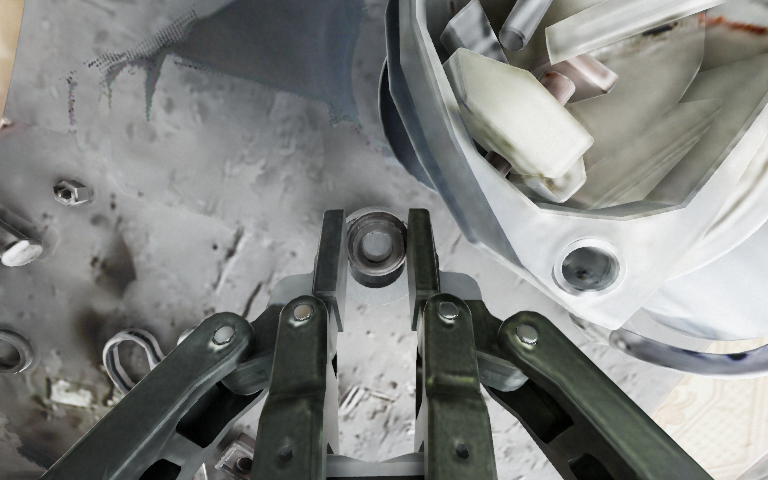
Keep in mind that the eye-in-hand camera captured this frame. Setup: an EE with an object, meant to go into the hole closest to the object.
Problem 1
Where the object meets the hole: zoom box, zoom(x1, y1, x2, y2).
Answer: zoom(290, 150, 470, 330)
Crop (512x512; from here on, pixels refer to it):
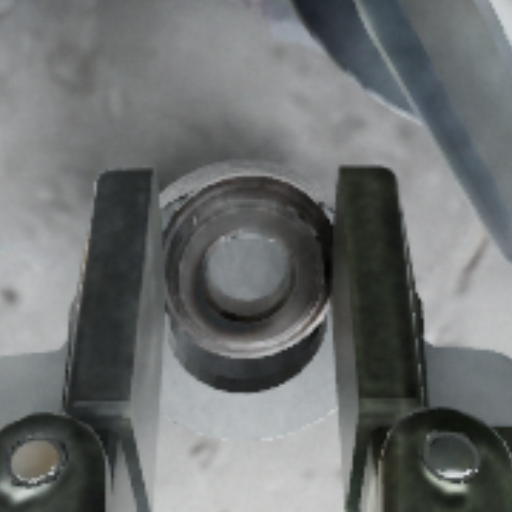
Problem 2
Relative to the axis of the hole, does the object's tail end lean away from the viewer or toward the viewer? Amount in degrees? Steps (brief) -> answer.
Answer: Leading end at (248, 260)
10 mm back along its center line: (248, 275)
If it were straight, that would be at (248, 281)
The difference has a component of 6.0 px toward the viewer
At about 7.35 px/mm, that's 6.0 / 7.35 = 0.8 mm
Its tail end leans asin(0.8 / 10) = 5° that way, so its leading end points away from the viewer
Answer: toward, 5 deg
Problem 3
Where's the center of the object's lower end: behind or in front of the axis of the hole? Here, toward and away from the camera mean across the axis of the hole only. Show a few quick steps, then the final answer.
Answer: Leading end at (248, 260), hole at (246, 317)
Gap along the axis ≈ 12.2 mm
Pushed straight in, it lands at (248, 239)
Its miss has a component of 77.8 px toward the viewer
Scale that way ≈ 6.15 px/mm
Offset = 77.8 / 6.15 = 12.7 mm
Answer: in front
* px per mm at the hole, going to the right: 6.3
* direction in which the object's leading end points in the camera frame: [-0.02, -0.18, 0.98]
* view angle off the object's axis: 11 deg
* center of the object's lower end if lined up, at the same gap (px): (246, 345)
